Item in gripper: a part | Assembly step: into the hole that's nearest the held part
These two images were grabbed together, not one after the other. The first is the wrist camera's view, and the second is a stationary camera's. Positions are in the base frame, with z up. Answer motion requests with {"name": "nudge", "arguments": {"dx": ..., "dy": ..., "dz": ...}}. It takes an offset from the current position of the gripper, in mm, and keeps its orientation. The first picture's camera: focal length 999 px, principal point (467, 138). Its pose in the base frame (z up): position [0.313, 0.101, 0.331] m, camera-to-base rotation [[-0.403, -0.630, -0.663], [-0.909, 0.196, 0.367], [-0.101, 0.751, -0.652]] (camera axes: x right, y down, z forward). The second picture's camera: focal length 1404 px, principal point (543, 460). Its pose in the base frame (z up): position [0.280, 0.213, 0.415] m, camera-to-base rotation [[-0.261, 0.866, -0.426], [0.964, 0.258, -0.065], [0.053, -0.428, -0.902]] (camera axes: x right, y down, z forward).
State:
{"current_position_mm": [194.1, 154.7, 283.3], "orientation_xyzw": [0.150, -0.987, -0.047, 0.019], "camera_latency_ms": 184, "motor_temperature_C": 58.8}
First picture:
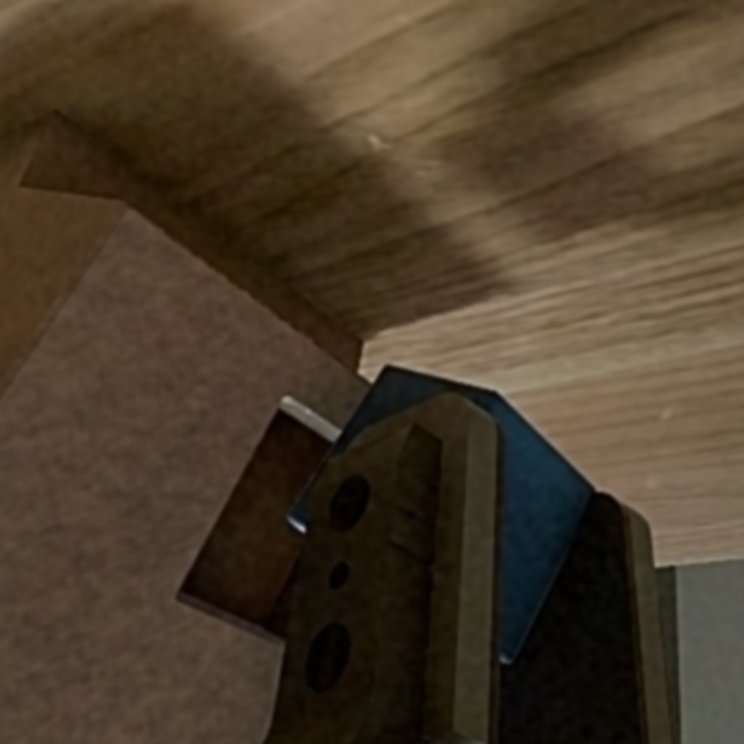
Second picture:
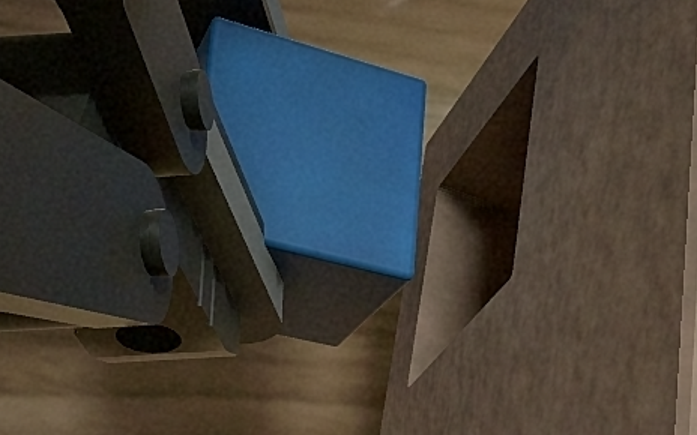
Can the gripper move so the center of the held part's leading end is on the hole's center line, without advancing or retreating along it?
{"name": "nudge", "arguments": {"dx": 4.0, "dy": 5.3, "dz": 10.5}}
